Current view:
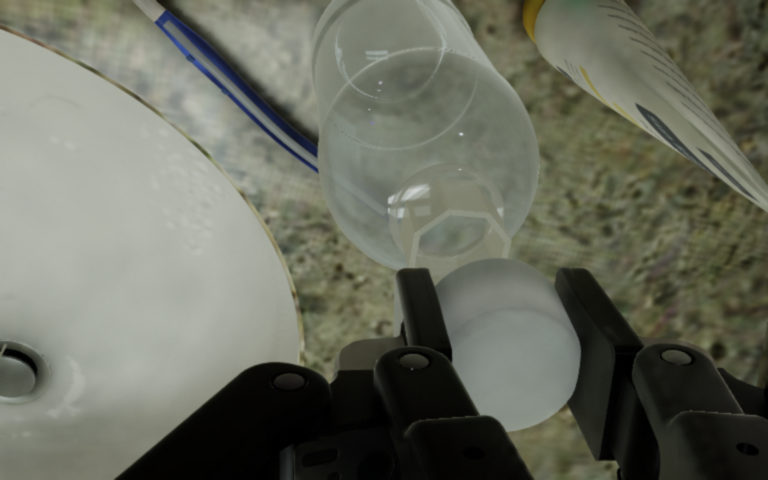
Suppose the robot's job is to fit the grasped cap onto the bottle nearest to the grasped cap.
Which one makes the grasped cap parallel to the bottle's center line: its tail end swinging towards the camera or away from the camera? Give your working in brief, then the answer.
If it were straight, the grasped cap would be seen about 37° from end-on
It's seen about 33° from end-on
Its tail end leans 37 - 33 = 4° towards the camera, so its leading end points away from the camera
Final answer: away
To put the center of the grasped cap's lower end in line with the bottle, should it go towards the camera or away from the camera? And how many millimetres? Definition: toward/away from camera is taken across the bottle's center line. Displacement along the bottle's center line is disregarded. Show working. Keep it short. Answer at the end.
Leading end at (490, 320), bottle at (459, 255)
Gap along the axis ≈ 20.6 mm
Pushed straight on, it lands at (472, 268)
Its miss has a component of 16.7 px away from the camera
Scale that way ≈ 3.77 px/mm
Offset = 16.7 / 3.77 = 4.4 mm
Final answer: towards, 4.4 mm
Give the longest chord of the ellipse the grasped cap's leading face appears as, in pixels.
143 px
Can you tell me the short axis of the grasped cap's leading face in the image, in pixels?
120 px
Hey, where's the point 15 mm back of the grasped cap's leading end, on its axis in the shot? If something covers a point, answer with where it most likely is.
(504, 362)
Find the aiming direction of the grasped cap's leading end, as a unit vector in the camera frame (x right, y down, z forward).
[-0.06, -0.43, 0.90]
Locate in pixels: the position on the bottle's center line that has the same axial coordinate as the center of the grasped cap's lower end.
(476, 306)
